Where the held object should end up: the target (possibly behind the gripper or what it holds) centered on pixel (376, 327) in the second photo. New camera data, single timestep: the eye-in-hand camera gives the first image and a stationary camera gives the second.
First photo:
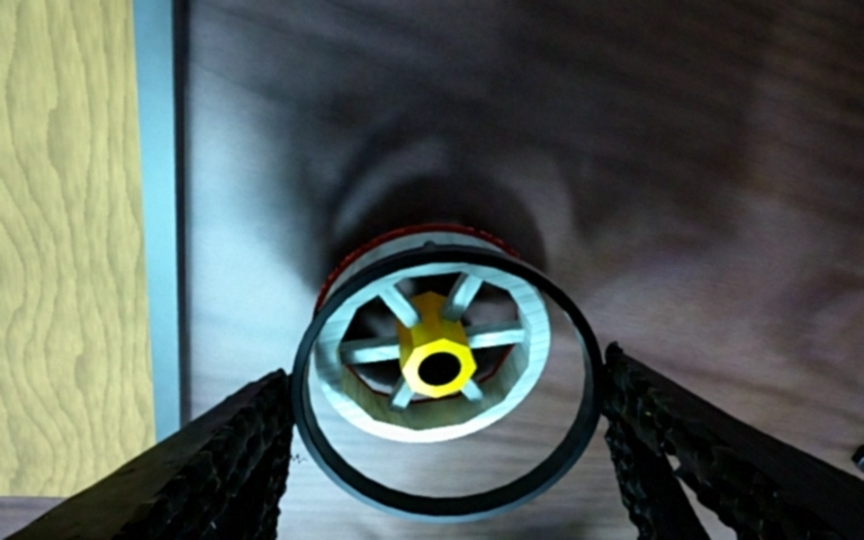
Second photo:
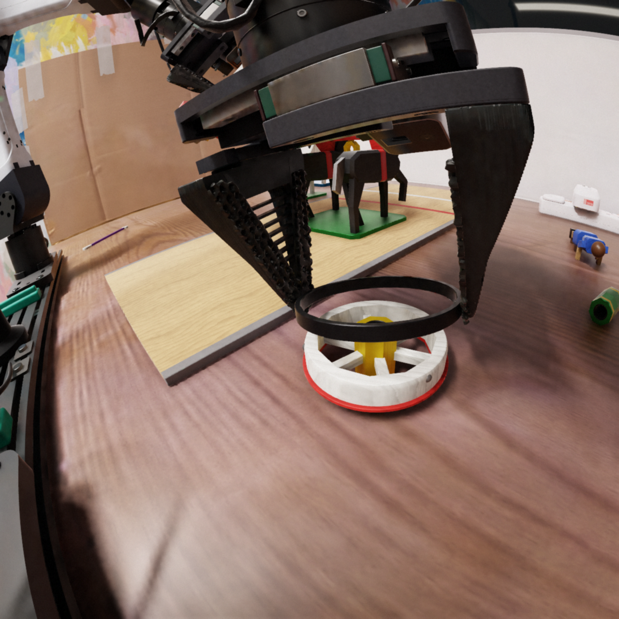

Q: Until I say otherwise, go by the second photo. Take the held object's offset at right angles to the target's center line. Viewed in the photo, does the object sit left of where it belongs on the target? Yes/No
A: No
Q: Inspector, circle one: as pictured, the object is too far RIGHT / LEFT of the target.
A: Right
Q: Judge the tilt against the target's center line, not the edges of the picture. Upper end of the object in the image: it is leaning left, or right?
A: left
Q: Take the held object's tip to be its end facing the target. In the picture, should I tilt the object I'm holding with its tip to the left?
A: Yes
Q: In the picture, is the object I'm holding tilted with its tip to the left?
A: No
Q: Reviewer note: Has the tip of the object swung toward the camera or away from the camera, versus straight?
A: The tip has swung 12° toward the camera.
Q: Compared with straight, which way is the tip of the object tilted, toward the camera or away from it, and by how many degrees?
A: Toward the camera, 12°
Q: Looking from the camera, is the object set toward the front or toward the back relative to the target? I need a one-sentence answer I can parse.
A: It is set toward the back.
